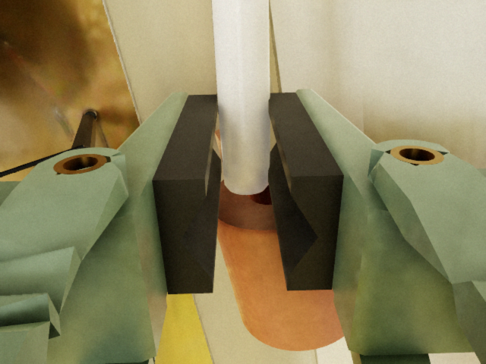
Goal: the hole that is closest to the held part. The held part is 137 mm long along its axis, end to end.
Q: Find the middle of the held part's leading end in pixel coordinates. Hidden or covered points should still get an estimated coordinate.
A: (247,187)
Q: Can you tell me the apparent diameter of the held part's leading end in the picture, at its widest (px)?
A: 44 px
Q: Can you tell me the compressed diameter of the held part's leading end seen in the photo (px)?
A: 18 px
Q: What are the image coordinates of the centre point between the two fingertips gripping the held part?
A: (243,135)
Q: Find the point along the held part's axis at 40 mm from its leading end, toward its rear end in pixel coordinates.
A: (241,28)
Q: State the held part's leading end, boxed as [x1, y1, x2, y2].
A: [225, 179, 269, 196]
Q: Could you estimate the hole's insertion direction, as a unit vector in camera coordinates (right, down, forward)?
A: [0.20, 0.87, 0.46]
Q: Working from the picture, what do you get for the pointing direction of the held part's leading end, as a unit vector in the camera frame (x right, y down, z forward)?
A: [0.04, 0.92, 0.39]
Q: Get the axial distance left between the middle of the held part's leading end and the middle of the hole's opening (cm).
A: 0.20 cm
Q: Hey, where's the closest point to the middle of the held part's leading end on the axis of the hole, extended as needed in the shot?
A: (277,181)
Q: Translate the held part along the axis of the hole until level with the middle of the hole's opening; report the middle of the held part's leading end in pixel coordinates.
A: (248,193)
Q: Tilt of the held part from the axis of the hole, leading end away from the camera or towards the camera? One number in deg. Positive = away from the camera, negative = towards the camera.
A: -5
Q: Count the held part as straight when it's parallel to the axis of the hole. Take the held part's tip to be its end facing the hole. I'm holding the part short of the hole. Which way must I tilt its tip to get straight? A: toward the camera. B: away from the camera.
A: B
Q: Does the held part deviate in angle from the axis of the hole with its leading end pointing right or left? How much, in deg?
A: left, 10°
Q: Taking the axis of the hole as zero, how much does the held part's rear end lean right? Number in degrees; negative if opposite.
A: 10
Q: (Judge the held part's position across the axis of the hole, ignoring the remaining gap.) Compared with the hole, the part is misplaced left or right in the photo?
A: Left
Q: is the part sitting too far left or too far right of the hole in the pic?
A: too far left
